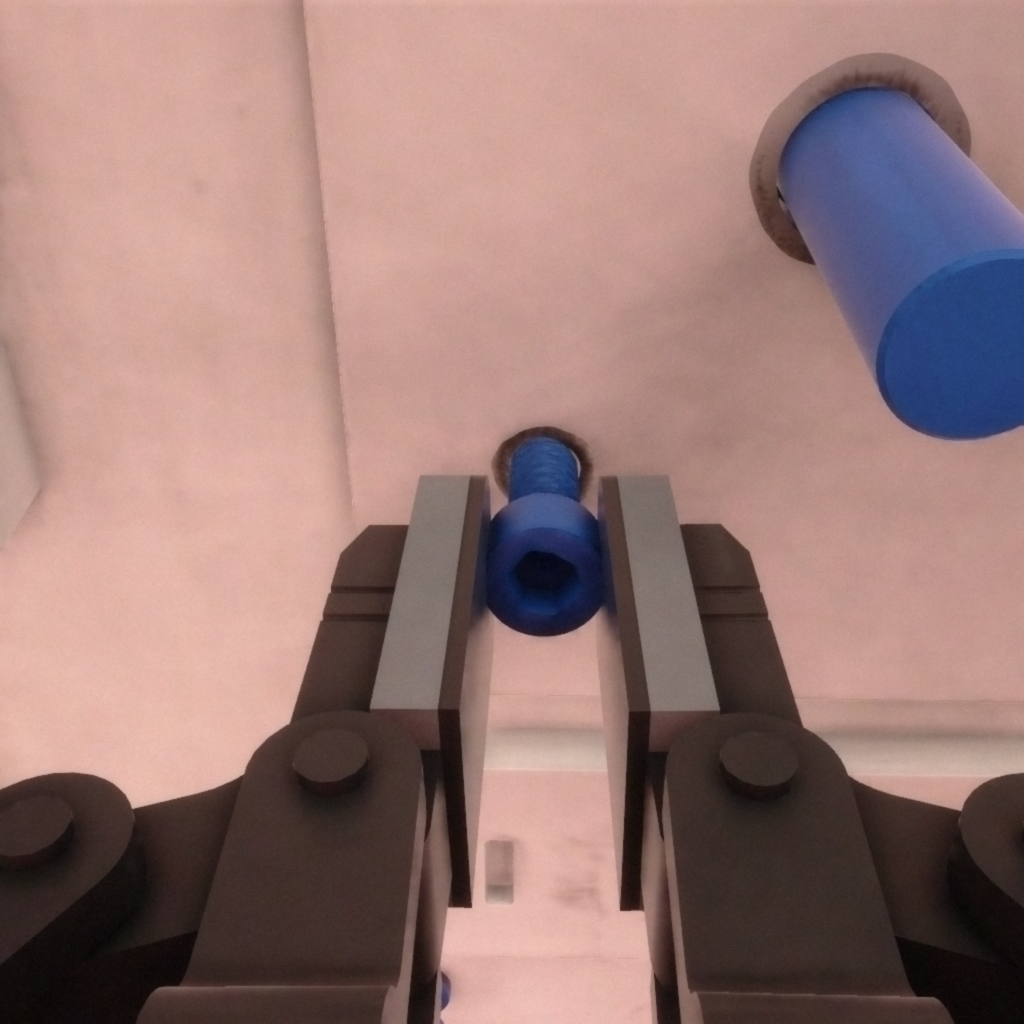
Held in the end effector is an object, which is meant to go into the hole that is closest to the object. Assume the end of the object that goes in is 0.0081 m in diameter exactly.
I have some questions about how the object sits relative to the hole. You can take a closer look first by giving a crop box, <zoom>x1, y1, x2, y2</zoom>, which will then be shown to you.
<zoom>390, 330, 710, 650</zoom>
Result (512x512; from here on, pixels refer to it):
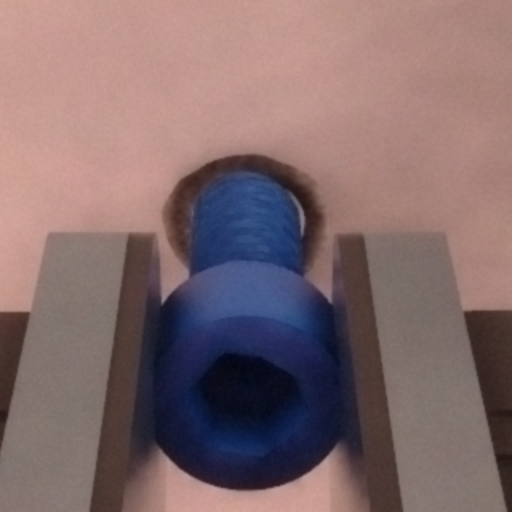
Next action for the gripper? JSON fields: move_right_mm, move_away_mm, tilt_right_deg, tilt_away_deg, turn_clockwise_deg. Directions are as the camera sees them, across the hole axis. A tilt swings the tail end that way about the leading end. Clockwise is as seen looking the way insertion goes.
{"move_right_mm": 0.1, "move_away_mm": 2.0, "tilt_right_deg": 0, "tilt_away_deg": 10, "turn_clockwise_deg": 0}
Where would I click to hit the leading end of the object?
[246, 221]
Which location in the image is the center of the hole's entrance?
[247, 224]
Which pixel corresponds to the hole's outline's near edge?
[247, 175]
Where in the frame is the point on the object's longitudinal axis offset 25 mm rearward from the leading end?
[246, 382]
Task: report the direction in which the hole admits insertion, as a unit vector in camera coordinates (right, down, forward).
[0.02, -0.59, 0.81]
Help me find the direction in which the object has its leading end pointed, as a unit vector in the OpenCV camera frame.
[0.02, -0.44, 0.90]
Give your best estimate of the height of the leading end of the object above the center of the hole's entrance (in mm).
2.6 mm
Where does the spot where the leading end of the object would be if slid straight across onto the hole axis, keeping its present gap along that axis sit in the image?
[247, 243]
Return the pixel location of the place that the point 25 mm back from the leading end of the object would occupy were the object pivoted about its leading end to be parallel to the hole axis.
[248, 437]
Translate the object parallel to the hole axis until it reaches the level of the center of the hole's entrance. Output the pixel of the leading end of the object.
[245, 203]
